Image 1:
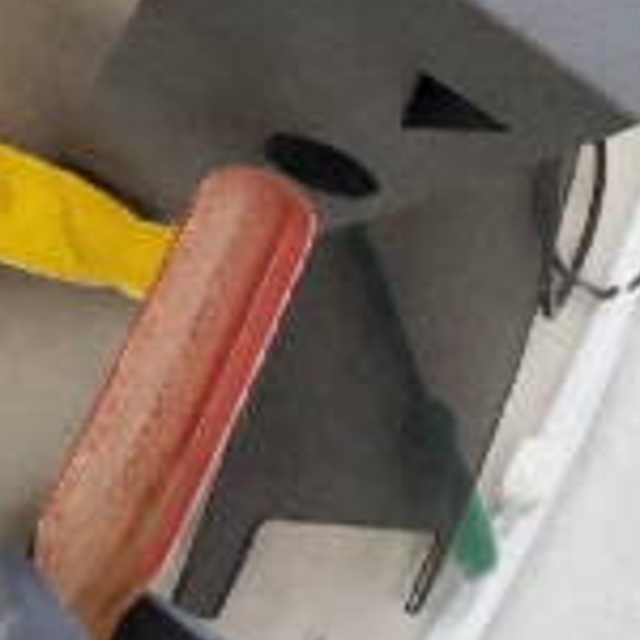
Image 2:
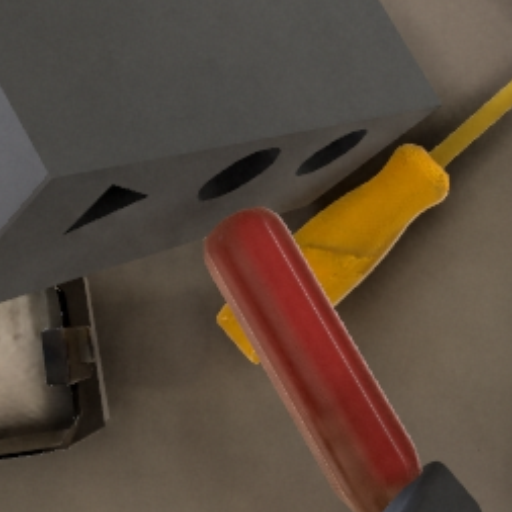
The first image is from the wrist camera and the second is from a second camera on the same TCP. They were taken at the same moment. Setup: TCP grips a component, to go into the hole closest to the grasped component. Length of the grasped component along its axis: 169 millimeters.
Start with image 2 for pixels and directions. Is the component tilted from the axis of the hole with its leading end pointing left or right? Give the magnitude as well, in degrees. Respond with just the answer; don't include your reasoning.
0°
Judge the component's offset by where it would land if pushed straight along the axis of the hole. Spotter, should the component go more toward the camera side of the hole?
Yes
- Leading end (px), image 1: (270, 178)
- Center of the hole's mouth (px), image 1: (318, 168)
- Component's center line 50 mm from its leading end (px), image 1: (125, 494)
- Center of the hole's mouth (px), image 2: (238, 174)
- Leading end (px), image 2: (229, 217)
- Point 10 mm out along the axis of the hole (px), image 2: (263, 218)
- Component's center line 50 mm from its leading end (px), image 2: (357, 437)
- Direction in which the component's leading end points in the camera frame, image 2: [-0.50, -0.86, 0.10]
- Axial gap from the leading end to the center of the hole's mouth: 5.8 mm
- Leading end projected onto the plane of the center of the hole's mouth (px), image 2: (215, 192)
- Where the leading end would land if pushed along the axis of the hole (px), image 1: (285, 145)
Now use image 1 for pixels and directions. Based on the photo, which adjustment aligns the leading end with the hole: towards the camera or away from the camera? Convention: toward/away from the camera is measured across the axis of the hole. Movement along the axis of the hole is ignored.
Away
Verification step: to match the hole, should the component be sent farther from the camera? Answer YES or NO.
YES
